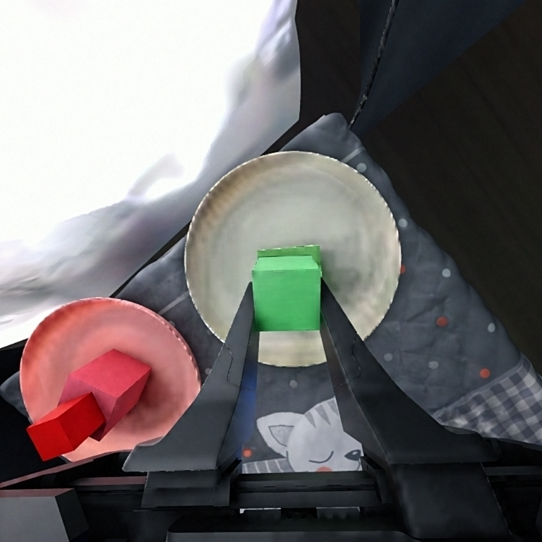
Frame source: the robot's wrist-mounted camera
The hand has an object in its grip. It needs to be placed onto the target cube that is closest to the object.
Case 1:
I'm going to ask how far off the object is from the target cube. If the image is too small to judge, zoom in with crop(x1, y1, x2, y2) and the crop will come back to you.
crop(220, 210, 370, 360)
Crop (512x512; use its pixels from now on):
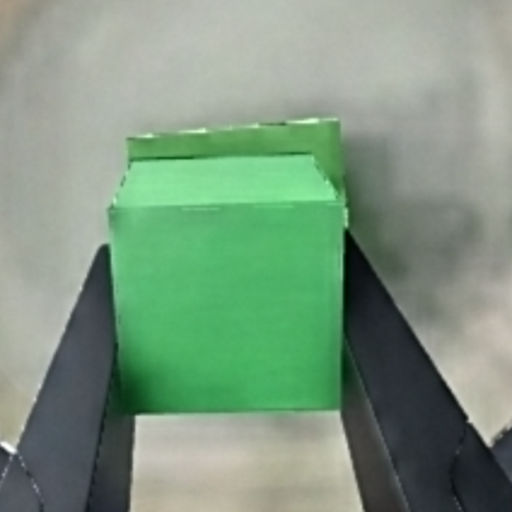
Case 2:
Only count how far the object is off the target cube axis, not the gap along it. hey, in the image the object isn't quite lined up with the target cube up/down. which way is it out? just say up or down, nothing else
up
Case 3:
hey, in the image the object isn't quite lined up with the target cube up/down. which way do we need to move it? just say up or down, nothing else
down
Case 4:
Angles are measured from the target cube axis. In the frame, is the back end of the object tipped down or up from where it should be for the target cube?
down
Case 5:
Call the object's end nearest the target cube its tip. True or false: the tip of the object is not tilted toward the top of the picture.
False
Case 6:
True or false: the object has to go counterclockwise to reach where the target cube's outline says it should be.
True.
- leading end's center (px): (222, 240)
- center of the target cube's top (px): (240, 235)
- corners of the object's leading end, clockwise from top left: (129, 157), (311, 150), (310, 318), (139, 322)
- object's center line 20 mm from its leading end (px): (226, 282)
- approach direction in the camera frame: [0.06, -0.11, 0.99]
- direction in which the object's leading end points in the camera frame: [0.03, -0.27, 0.96]
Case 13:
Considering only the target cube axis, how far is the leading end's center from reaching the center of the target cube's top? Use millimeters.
Unclear when looking along the axis: about 36 to 54 mm. A side view would help.
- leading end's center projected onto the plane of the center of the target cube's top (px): (222, 213)
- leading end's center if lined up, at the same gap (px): (246, 269)
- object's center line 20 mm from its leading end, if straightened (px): (222, 260)
